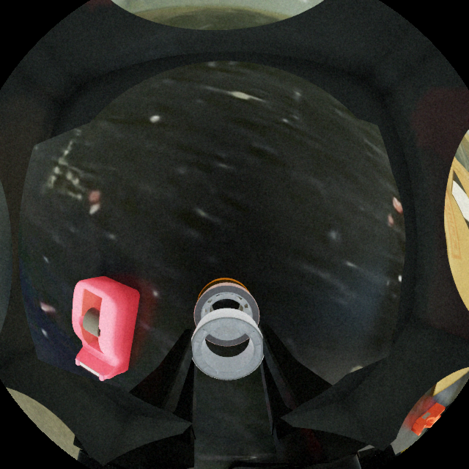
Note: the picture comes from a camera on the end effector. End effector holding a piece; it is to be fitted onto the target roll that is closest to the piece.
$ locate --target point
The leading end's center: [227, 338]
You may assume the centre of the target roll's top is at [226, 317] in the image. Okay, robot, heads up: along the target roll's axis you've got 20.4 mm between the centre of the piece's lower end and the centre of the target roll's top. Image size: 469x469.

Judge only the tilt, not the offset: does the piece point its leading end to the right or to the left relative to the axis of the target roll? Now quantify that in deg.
0 degrees

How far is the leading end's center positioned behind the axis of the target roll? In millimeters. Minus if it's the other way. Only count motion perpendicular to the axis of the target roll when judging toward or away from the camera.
7

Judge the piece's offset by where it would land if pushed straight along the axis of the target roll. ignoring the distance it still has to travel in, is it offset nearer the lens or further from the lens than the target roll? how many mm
further from the lens, 7 mm

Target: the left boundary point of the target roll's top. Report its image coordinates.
[193, 315]

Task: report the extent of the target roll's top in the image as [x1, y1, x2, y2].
[193, 284, 259, 346]

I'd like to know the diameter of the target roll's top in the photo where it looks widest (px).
66

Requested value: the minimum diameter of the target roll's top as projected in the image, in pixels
61

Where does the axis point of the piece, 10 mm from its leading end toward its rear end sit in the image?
[227, 345]

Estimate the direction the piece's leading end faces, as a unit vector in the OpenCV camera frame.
[-0.04, 0.16, 0.99]

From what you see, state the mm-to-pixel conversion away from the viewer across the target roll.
1.4

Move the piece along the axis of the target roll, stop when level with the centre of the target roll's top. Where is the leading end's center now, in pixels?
[227, 327]
